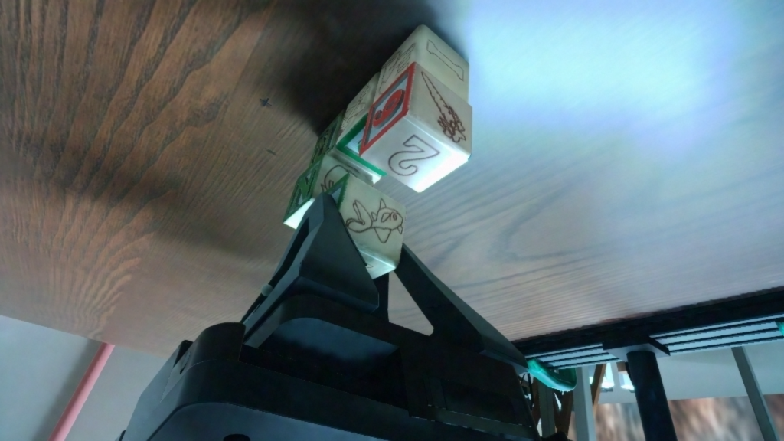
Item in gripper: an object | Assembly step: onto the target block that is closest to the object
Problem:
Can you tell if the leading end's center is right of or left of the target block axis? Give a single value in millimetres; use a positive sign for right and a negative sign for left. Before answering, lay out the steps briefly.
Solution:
Leading end at (359, 203), target block at (376, 147)
Gap along the axis ≈ 31.0 mm
Pushed straight on, it lands at (371, 152)
Its miss has a component of 4.5 px left
Scale that way ≈ 2.11 px/mm
Offset = 4.5 / 2.11 = 2.1 mm
=> -2.1

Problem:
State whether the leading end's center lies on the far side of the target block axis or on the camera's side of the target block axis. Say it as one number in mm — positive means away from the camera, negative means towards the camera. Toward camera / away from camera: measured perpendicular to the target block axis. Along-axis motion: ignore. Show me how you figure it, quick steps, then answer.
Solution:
Leading end at (359, 203), target block at (376, 147)
Gap along the axis ≈ 31.0 mm
Pushed straight on, it lands at (371, 152)
Its miss has a component of 5.7 px away from the camera
Scale that way ≈ 1.48 px/mm
Offset = 5.7 / 1.48 = 3.9 mm
=> 3.9

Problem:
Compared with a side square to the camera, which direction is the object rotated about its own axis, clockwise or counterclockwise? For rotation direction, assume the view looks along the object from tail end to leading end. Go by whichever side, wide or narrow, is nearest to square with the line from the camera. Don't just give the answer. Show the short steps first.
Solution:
Across its leading end, its midline runs from (330, 186) to (386, 218)
Square to the camera, that would run from (325, 195) to (393, 211)
So it's rolled about 27° clockwise
=> clockwise

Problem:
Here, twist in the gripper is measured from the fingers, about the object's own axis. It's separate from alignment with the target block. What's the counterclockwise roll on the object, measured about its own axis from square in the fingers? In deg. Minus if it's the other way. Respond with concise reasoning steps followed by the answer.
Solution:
Across its leading end, its midline runs from (330, 186) to (386, 218)
Square in the fingers, that would run from (330, 186) to (386, 218)
So it's rolled about 0°
=> 0

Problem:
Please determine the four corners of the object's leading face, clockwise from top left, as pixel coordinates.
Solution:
(313, 201), (349, 170), (407, 205), (368, 230)

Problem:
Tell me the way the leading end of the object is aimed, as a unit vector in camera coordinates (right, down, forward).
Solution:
[0.14, -0.82, 0.56]

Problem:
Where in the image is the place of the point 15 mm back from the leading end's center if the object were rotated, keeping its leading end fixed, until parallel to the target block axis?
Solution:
(353, 232)
